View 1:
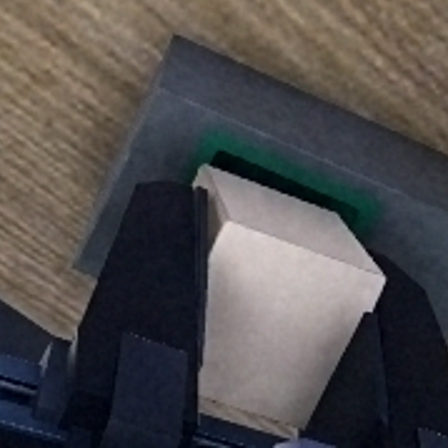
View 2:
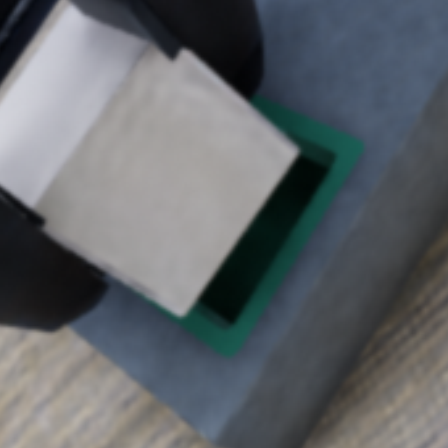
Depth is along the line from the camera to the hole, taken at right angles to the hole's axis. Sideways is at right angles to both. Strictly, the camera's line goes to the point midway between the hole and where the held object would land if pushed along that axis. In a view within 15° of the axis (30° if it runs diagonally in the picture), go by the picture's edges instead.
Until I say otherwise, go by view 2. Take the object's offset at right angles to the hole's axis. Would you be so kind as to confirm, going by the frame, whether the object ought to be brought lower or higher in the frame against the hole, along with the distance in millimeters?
Higher, 2.4 mm
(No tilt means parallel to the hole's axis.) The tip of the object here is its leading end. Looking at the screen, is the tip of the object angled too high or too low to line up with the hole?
Too low
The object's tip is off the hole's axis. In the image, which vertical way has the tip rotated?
Down
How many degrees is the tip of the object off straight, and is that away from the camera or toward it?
18°, toward the camera
